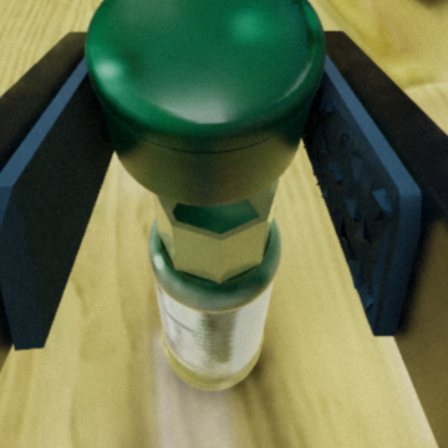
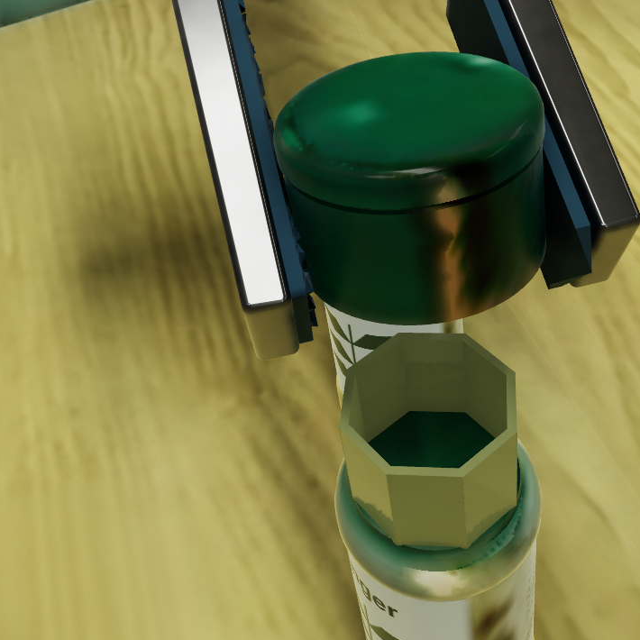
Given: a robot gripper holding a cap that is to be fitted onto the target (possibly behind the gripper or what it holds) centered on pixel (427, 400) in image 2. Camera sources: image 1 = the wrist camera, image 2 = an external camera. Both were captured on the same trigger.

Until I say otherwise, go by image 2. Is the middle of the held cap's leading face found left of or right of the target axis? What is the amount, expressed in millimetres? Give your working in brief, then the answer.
Lower end at x=422, y=248, target at x=427, y=400
Gap along the axis ≈ 27.1 mm
Pushed straight on, it lands at x=432, y=370
Its miss has a component of 6.6 px right
Scale that way ≈ 6.36 px/mm
Offset = 6.6 / 6.36 = 1.0 mm
Final answer: 1.0 mm right
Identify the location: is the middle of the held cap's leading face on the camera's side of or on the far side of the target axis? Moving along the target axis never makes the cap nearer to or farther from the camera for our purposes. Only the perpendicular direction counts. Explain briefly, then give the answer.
Image 2: lower end at x=422, y=248, target at x=427, y=400
Image 1: lower end at x=206, y=119, target at x=216, y=182
Let g be the gap along the axis, d the offset away from image 2's camera, and s the offset to the right in image 2
s ≈ 1.0 mm
In image 2 it looks 20.9 mm out along the axis: 0.6 g + 0.8 d = 20.9
In image 1 it looks 11.3 mm out along the axis: 0.58 g - 0.8 d + 0.15 s = 11.3
Solving: g = 27.2 mm, d = 5.8 mm
Final answer: Far side
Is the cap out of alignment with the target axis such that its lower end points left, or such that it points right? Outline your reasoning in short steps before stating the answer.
Lower end at x=422, y=248
20 mm back along its center line: x=407, y=124
If it were straight, that would be at x=413, y=136
The difference has a component of 5.0 px left
At about 7.73 px/mm, that's 5.0 / 7.73 = 0.6 mm
Its tail end leans asin(0.6 / 20) = 2° that way, so its lower end points right
Final answer: Right
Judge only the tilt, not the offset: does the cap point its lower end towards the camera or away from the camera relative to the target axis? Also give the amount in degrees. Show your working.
Lower end at x=422, y=248
20 mm back along its center line: x=407, y=124
If it were straight, that would be at x=413, y=136
The difference has a component of 14.0 px away from the camera
At about 4.65 px/mm, that's 14.0 / 4.65 = 3.0 mm
Its tail end leans asin(3.0 / 20) = 9° that way, so its lower end points towards the camera
Final answer: 9 degrees towards
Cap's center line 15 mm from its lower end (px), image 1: x=206, y=65
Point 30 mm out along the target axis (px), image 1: x=218, y=87
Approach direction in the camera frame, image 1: [-0.01, 0.70, 0.71]
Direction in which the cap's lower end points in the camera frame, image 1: [-0.01, 0.58, 0.81]
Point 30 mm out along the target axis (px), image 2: x=416, y=263
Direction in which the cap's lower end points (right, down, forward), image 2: [0.14, 0.85, 0.51]
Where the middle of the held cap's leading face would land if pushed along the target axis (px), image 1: x=206, y=202
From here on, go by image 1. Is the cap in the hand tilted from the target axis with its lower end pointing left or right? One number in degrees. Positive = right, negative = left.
0
